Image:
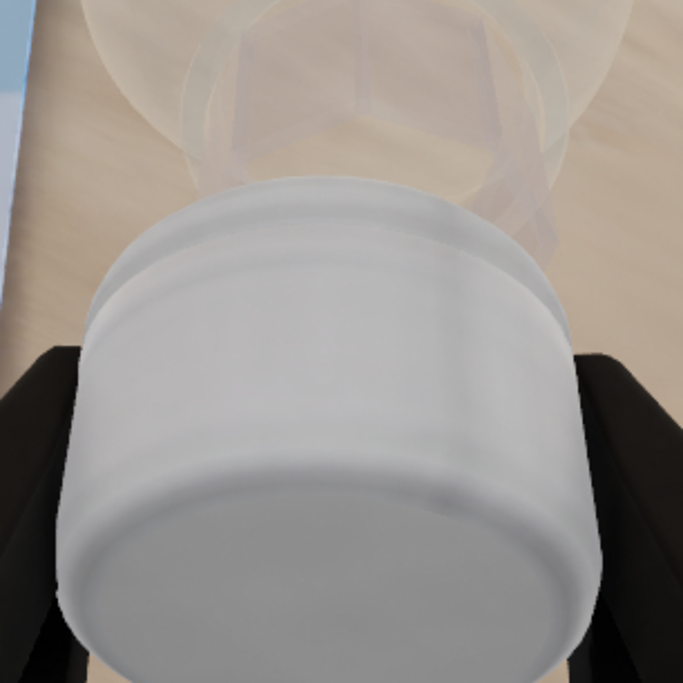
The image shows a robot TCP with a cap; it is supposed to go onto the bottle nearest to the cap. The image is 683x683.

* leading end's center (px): (326, 319)
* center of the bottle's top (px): (373, 251)
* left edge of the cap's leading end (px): (99, 319)
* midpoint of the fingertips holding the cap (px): (328, 419)
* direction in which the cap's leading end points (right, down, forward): [0.04, -0.63, 0.78]
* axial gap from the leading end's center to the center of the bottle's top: 9.3 mm
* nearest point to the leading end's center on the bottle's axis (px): (377, 337)
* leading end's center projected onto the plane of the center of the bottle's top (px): (326, 233)

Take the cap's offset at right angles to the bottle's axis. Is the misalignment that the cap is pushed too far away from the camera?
No

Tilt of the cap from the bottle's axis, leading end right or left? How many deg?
right, 1 degree

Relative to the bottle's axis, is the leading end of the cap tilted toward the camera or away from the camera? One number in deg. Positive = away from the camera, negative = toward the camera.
-11

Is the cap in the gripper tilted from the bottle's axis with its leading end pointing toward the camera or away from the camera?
toward
